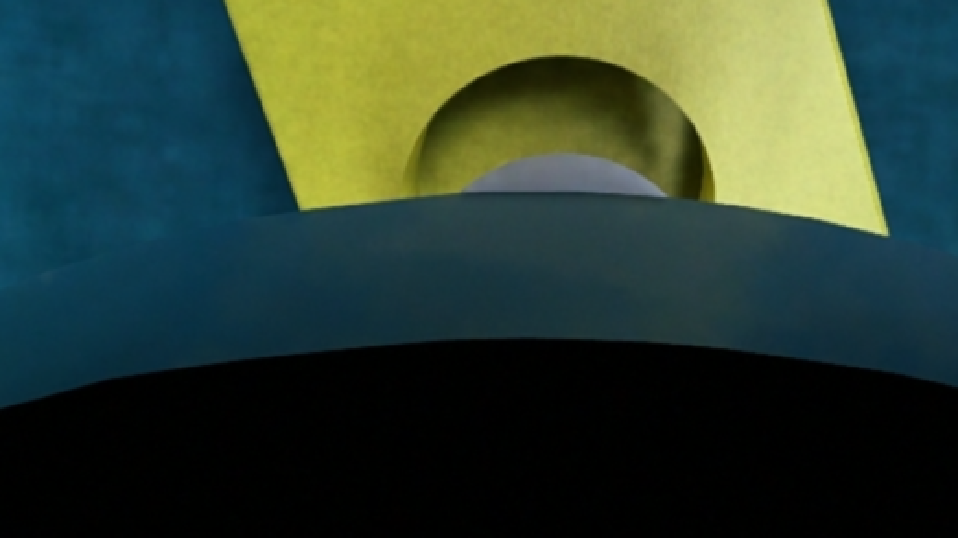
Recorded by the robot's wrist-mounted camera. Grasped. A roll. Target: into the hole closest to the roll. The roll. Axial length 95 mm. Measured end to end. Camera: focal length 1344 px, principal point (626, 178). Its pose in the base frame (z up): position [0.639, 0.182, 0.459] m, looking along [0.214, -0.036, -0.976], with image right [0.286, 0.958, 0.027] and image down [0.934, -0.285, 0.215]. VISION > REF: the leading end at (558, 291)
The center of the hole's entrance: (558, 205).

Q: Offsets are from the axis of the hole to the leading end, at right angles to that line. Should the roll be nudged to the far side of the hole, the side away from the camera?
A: No
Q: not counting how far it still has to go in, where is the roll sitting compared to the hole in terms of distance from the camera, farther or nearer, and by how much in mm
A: farther, 12.8 mm
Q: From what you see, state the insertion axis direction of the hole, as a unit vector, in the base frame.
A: [0.00, 0.00, -1.00]
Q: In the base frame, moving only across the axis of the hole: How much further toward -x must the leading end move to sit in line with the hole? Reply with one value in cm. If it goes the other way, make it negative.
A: 1.23
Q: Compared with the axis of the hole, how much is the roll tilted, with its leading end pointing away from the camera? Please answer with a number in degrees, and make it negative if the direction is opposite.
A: 7
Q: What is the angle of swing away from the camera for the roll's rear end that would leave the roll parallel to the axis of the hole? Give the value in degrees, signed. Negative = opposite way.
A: 7
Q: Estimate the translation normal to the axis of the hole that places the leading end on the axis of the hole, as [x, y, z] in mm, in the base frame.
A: [-12.3, 3.6, 0.0]
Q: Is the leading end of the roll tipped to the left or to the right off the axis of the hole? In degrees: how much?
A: 0°
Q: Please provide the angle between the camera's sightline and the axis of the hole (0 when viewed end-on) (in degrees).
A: 14°
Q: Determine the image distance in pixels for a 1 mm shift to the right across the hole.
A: 6.0
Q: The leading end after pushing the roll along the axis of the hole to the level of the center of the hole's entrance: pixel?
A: (559, 279)
